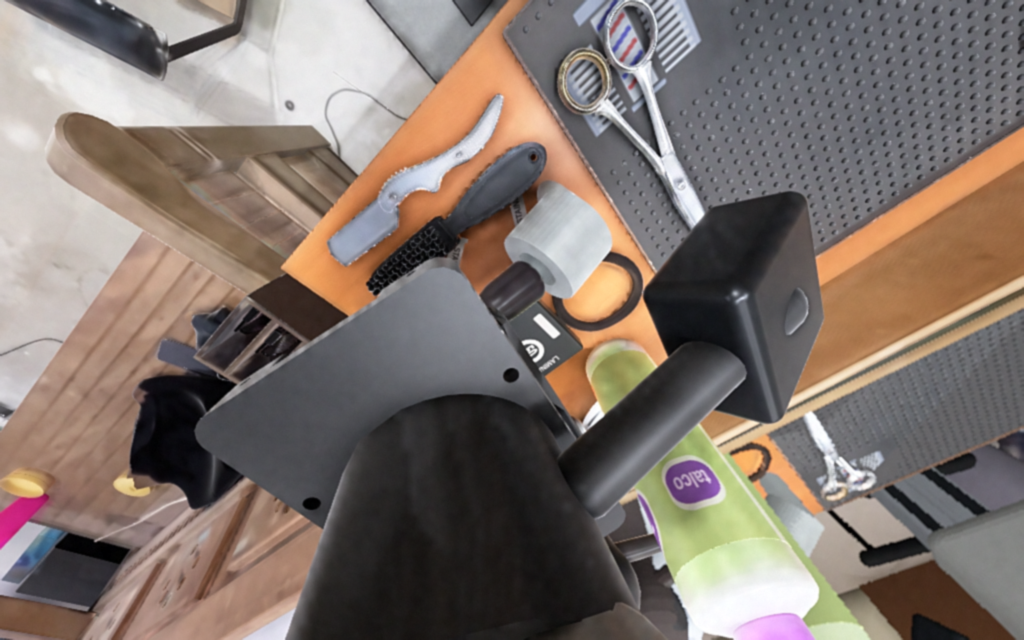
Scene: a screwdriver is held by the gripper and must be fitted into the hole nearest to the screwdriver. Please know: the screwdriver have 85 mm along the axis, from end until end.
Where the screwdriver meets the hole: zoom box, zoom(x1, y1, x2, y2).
zoom(480, 240, 590, 350)
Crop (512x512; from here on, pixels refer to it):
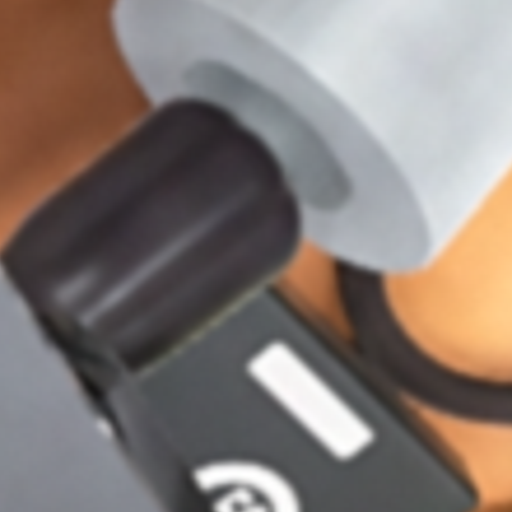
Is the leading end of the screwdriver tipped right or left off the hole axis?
right
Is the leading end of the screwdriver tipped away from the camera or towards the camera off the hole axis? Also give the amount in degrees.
away, 1.9 degrees
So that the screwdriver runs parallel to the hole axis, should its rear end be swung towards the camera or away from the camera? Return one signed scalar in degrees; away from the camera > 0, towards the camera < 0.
+1.9
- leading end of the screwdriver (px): [256, 161]
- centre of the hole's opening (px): [267, 137]
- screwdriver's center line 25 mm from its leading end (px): [97, 285]
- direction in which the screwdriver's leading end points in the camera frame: [0.76, -0.61, 0.21]
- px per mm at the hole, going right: 8.2
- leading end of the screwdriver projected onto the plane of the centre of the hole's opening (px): [273, 141]
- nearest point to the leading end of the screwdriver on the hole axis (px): [250, 157]
